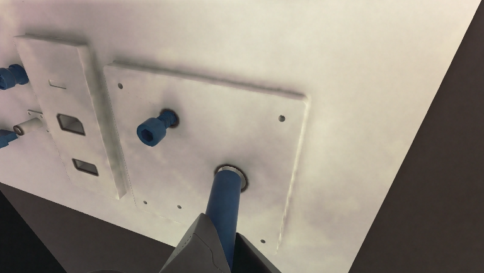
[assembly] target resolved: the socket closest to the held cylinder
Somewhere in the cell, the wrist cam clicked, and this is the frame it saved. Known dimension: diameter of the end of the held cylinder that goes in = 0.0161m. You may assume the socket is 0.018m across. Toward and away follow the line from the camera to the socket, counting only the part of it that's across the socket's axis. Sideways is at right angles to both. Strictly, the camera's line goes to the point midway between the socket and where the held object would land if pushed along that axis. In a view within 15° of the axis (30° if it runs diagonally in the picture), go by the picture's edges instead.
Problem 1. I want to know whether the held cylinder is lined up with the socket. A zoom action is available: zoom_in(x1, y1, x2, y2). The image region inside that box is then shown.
zoom_in(150, 140, 270, 260)
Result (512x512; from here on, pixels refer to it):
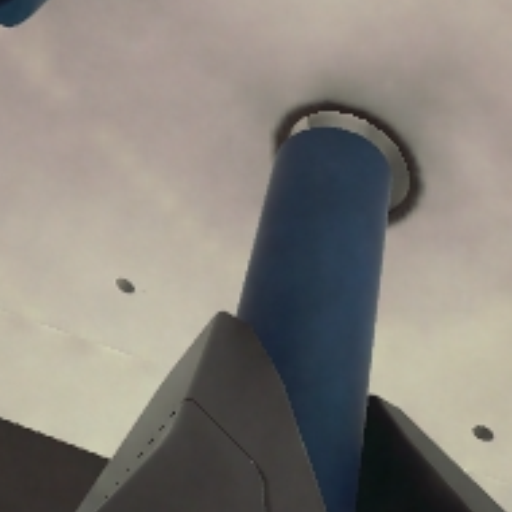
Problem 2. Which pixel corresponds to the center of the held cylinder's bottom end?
(333, 170)
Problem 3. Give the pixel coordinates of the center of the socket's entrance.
(345, 167)
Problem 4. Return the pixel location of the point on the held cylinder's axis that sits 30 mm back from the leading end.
(296, 370)
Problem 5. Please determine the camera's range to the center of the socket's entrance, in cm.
14.7 cm
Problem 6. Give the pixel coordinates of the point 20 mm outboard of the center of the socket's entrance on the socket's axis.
(286, 270)
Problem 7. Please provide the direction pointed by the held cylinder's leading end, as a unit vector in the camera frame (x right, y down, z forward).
[0.08, -0.56, 0.83]
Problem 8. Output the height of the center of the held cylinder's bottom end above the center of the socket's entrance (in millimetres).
6.1 mm
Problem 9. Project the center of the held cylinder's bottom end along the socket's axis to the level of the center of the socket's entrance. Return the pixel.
(350, 142)
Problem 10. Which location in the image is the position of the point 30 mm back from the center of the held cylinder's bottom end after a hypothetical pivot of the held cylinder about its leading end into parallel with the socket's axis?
(228, 347)
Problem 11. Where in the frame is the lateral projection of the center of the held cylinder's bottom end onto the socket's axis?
(329, 196)
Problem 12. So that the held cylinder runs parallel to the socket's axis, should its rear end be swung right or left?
Left
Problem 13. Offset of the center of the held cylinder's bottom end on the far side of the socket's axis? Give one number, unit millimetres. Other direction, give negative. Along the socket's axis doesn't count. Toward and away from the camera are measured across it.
-4.4
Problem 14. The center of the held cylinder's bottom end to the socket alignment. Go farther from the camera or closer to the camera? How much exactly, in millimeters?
Farther, 4.4 mm
